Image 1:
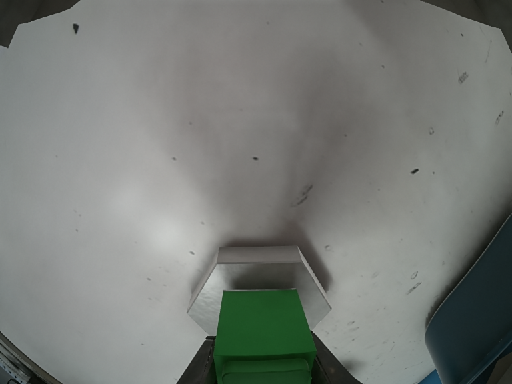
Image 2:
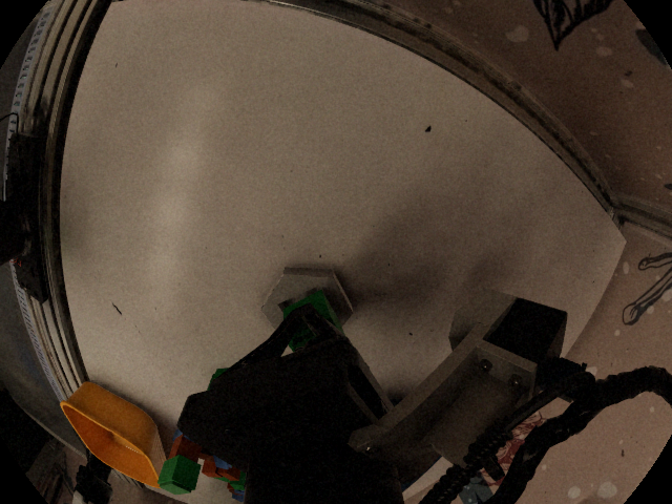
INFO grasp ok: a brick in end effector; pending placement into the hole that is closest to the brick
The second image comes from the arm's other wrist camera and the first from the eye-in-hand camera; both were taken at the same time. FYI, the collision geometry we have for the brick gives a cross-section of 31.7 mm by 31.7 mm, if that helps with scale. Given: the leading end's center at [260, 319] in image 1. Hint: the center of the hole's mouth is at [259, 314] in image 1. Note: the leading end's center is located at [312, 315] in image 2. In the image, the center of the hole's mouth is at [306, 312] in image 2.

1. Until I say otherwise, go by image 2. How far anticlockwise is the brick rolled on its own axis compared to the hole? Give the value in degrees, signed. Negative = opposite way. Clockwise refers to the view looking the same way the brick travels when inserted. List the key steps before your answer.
Across its leading end, its midline runs from [293, 324] to [330, 305]
Matched to the hole, that would run from [293, 324] to [330, 305]
So it's rolled about 0°
So: 0
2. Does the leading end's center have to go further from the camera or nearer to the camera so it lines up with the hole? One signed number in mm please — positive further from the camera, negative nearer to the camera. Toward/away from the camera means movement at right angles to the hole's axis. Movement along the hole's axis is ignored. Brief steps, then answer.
Image 2: leading end at [312, 315], hole at [306, 312]
Image 1: leading end at [260, 319], hole at [259, 314]
Let g be the gap along the axis, d the offset away from image 2's camera, and s the offset to the right in image 2
s ≈ 4.0 mm
In image 2 it looks 2.1 mm out along the axis: 0.55 g + 0.83 d - 0.01 s = 2.1
In image 1 it looks 0.2 mm across the axis (right is positive): 0.86 d + 0.52 s = 0.2
Solving: g = 7.2 mm, d = -2.2 mm
So: 2.2
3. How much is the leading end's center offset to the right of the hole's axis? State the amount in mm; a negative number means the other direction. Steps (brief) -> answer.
Leading end at [312, 315], hole at [306, 312]
Gap along the axis ≈ 7.4 mm
Pushed straight in, it lands at [312, 310]
Its miss has a component of 5.2 px to the right
Scale that way ≈ 1.3 px/mm
Offset = 5.2 / 1.3 = 4.0 mm
So: 4.0
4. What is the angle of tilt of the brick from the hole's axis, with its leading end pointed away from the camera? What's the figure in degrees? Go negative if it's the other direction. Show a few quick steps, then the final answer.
Leading end at [312, 315]
10 mm back along its center line: [313, 322]
If it were straight, that would be at [311, 323]
The difference has a component of 0.6 px nearer to the camera
At about 1.13 px/mm, that's 0.6 / 1.13 = 0.5 mm
Its tail end leans asin(0.5 / 10) = 3° that way, so its leading end points further from the camera
So: 3
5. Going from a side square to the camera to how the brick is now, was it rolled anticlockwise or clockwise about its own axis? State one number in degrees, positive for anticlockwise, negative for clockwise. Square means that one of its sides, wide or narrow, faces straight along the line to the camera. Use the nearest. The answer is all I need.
17
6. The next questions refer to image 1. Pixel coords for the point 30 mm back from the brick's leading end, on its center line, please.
[263, 367]
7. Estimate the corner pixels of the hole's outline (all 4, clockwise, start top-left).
[222, 289], [296, 288], [291, 334], [228, 336]
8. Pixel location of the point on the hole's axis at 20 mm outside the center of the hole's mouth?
[261, 346]
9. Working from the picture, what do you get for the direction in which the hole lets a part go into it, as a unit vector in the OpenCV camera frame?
[-0.02, -0.31, 0.95]
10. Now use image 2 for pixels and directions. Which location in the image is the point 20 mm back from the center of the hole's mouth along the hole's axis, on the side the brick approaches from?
[306, 327]
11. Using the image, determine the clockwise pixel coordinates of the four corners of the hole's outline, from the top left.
[277, 304], [315, 287], [335, 319], [298, 334]
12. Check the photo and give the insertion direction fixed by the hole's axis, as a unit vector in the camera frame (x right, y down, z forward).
[-0.07, -0.35, 0.93]
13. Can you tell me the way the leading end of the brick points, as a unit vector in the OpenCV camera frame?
[-0.19, -0.30, 0.93]
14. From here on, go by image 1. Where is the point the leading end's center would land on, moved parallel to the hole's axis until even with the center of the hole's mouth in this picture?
[259, 308]
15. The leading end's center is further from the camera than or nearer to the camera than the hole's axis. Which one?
Nearer
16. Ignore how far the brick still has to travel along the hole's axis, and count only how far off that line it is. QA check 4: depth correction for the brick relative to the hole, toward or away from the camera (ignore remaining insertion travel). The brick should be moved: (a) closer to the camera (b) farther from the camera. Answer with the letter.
b
